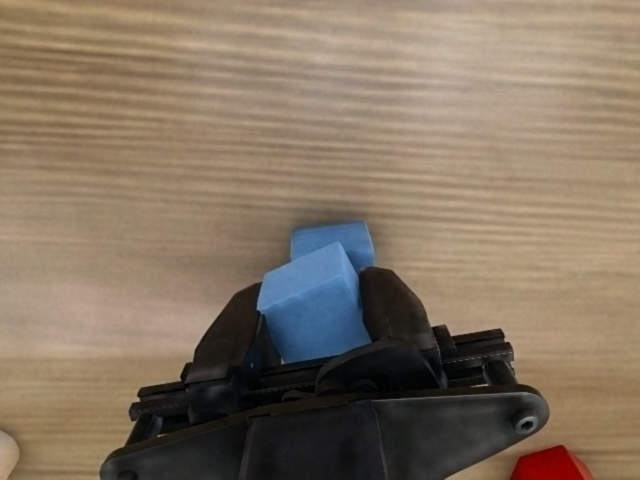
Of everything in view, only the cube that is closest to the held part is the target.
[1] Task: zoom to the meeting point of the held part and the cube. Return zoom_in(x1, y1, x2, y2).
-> zoom_in(160, 130, 410, 380)
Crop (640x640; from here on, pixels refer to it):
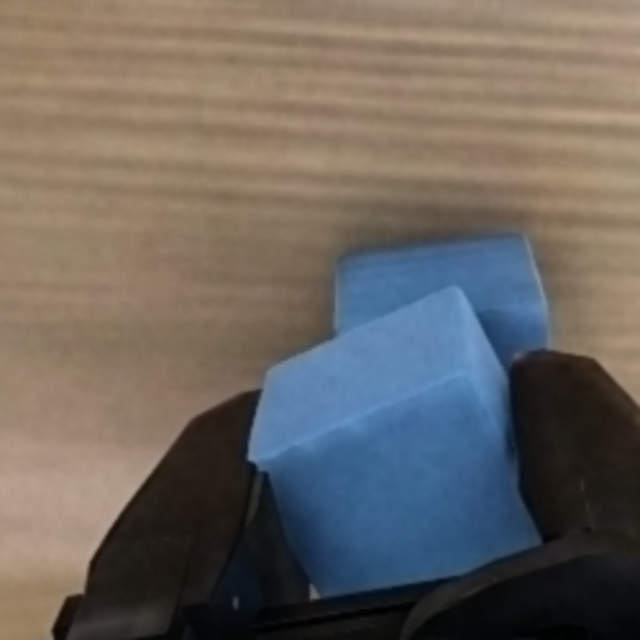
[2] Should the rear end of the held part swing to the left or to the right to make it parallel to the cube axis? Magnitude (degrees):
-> 4° right
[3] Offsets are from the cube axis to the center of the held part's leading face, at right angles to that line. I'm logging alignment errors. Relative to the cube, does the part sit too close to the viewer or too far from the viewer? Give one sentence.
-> It sits too close to the viewer.
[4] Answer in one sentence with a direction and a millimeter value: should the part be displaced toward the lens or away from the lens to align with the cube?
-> It should be displaced 2 mm away from the lens.
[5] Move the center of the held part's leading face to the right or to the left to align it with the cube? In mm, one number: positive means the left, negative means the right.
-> -6
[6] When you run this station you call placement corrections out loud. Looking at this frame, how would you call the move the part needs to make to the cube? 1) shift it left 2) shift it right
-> 2
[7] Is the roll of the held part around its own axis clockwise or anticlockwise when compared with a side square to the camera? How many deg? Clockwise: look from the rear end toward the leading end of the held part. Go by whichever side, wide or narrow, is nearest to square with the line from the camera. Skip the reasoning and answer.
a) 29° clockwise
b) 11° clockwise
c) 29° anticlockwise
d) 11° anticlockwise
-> c
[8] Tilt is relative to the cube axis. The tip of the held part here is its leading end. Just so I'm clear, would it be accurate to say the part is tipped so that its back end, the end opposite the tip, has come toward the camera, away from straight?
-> Yes
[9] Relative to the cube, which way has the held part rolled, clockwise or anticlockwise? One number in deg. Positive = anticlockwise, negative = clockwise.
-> +21
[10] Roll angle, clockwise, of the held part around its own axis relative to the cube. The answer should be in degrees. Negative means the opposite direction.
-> -21
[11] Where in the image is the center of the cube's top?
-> [450, 408]
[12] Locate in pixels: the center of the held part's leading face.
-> [406, 411]
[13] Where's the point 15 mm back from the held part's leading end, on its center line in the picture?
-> [404, 465]
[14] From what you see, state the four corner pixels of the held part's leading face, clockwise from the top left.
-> [263, 369], [458, 280], [547, 452], [359, 532]
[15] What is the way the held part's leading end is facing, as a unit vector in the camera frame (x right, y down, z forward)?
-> [0.01, -0.36, 0.93]
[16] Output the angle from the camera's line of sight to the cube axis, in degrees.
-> 30
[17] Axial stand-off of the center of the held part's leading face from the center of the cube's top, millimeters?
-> 3 mm
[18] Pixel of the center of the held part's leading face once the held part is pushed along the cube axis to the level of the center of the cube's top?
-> [405, 399]
